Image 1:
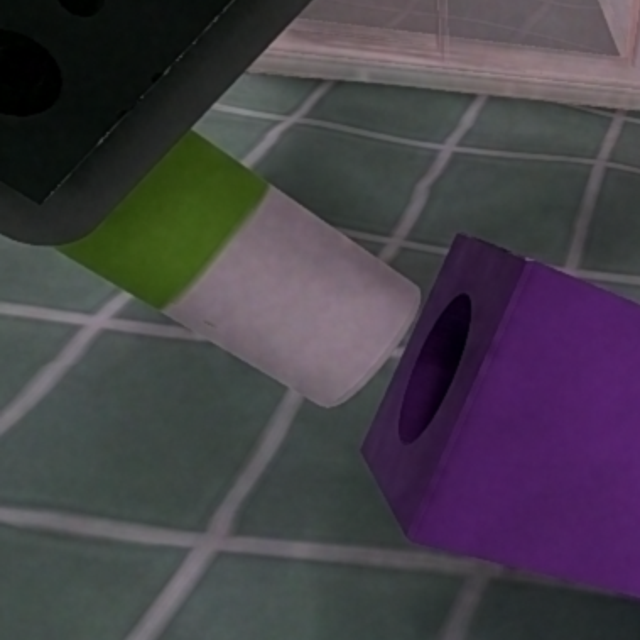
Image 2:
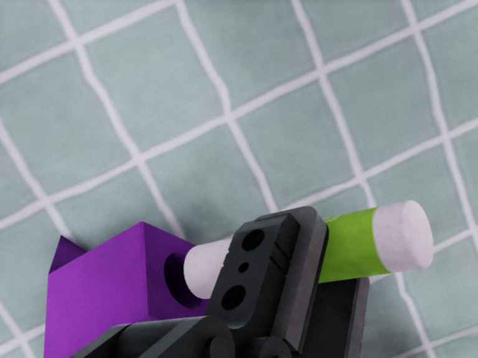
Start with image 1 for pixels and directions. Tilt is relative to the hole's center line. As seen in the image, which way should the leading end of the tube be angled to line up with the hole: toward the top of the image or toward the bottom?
top
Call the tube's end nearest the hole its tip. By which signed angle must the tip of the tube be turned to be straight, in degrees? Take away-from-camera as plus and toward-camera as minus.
-3°
